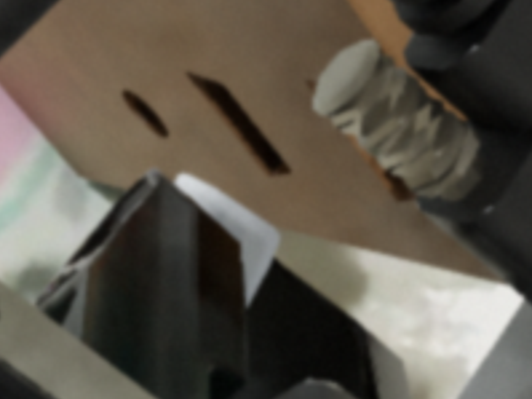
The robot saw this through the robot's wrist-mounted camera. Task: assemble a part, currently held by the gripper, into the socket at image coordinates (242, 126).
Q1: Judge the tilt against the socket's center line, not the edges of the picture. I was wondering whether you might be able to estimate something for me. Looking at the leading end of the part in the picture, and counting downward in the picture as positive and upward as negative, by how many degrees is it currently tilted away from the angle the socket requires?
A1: -19°

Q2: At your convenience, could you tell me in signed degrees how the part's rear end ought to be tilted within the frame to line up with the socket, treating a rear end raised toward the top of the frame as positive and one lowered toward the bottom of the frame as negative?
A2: +19°

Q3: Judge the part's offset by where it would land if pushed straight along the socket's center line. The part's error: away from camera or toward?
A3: Toward the camera.

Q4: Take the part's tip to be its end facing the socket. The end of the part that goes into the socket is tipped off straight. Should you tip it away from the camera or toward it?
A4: toward

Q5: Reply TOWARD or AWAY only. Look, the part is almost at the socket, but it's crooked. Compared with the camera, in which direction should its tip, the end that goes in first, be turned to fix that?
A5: TOWARD

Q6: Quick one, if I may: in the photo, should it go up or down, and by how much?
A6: Up, 6.7 mm

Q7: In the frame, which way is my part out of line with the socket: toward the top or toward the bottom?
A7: bottom
